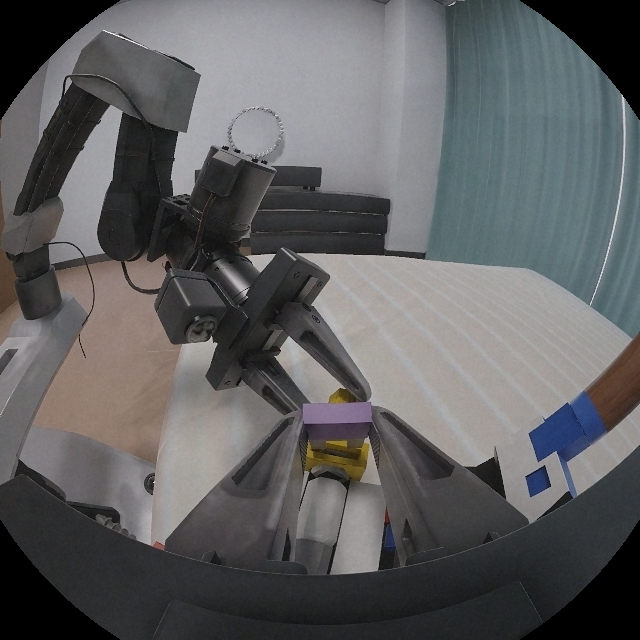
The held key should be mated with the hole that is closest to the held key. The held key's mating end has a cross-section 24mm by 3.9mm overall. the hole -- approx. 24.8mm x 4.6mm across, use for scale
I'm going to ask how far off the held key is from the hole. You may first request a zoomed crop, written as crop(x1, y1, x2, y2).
crop(270, 340, 400, 470)
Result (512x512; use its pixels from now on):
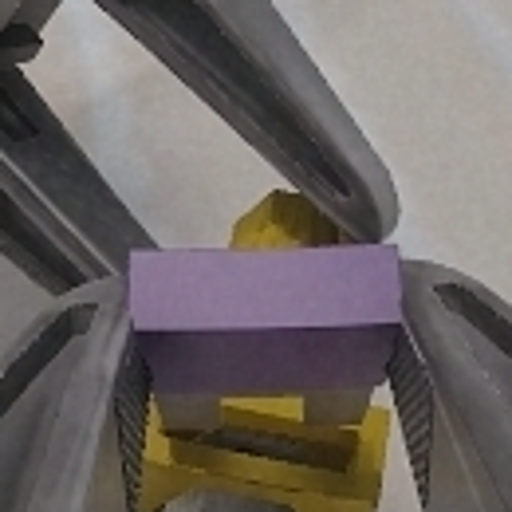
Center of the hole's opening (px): [260, 434]
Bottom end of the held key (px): [262, 421]
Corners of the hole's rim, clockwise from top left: [170, 393], [360, 432], [354, 473], [158, 433]
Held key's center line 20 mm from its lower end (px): [263, 370]
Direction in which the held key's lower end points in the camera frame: [0.05, 0.69, 0.72]
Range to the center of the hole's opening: 13.3 cm
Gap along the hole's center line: 3.1 mm
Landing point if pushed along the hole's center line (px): [259, 433]
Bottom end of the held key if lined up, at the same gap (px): [263, 422]

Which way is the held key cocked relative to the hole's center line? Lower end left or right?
Right

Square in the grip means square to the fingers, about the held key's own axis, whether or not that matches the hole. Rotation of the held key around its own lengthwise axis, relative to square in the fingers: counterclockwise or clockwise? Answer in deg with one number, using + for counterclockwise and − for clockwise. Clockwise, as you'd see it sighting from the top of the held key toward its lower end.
-2

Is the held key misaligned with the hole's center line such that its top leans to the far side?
No

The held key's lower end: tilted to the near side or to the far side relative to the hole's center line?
Far side

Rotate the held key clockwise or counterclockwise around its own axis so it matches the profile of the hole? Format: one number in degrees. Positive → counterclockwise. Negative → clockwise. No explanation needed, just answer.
-12

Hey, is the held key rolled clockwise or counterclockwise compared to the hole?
Counterclockwise
